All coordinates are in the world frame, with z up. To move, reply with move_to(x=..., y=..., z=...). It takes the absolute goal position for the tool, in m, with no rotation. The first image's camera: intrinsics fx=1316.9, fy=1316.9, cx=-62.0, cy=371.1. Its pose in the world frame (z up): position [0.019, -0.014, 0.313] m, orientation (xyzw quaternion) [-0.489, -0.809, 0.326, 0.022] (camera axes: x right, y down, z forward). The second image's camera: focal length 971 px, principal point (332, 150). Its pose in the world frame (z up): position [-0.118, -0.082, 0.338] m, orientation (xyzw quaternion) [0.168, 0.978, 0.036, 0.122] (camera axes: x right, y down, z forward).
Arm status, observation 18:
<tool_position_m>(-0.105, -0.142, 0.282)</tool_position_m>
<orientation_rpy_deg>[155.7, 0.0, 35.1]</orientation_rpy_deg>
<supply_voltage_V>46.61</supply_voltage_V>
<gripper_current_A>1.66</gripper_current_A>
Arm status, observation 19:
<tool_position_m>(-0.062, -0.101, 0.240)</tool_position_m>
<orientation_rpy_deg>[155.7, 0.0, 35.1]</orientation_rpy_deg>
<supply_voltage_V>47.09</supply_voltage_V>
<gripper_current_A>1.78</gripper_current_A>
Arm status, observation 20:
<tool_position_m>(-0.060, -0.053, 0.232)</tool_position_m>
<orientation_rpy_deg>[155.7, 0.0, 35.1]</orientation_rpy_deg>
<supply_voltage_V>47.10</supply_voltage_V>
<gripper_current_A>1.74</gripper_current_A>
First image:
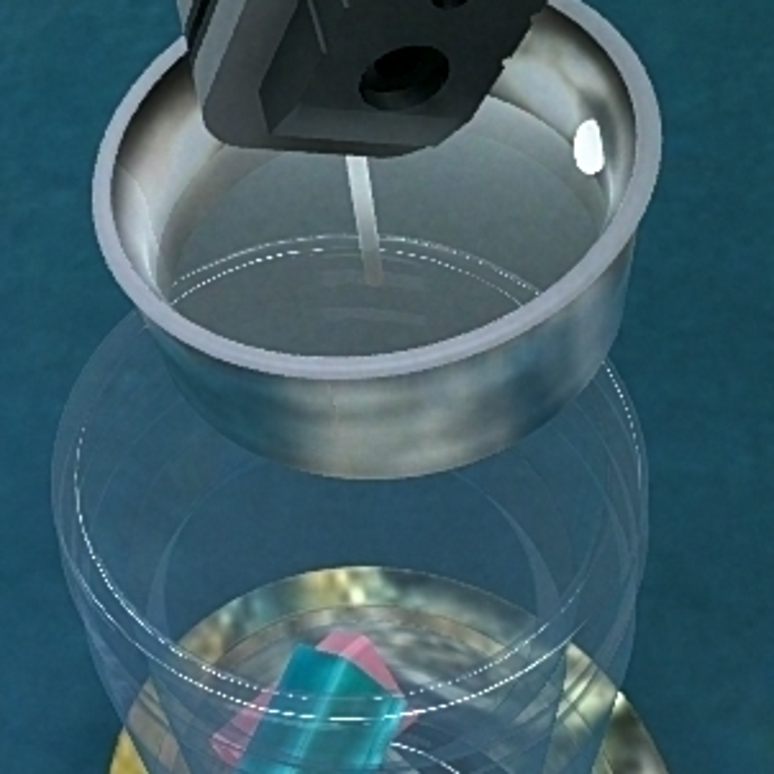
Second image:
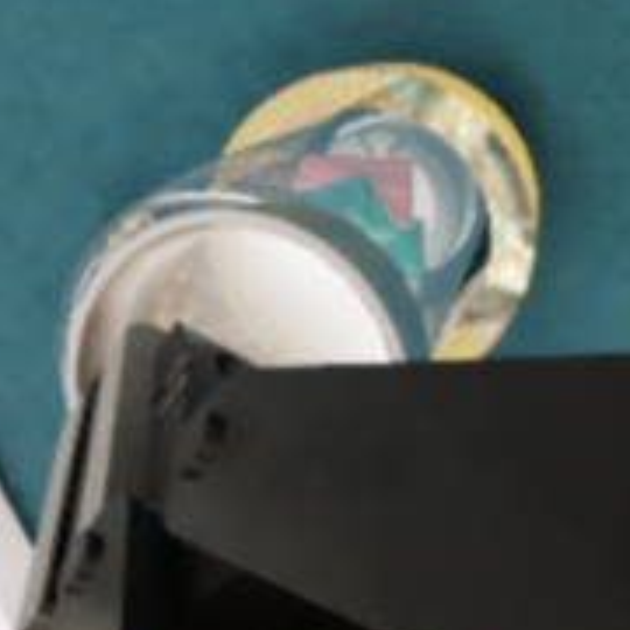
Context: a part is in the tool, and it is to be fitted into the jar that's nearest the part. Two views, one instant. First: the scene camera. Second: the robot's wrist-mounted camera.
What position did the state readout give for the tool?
(-0.060, -0.053, 0.232)

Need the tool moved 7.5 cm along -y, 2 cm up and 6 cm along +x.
move_to(x=0.000, y=-0.128, z=0.252)

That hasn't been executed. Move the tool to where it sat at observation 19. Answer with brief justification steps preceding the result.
Now at (-0.060, -0.053, 0.232)
Move by (-0.002, -0.048, 0.008)
x: -0.060 - 0.002 = -0.062
y: -0.053 - 0.048 = -0.101
z: 0.232 + 0.008 = 0.240
=> move_to(x=-0.062, y=-0.101, z=0.240)
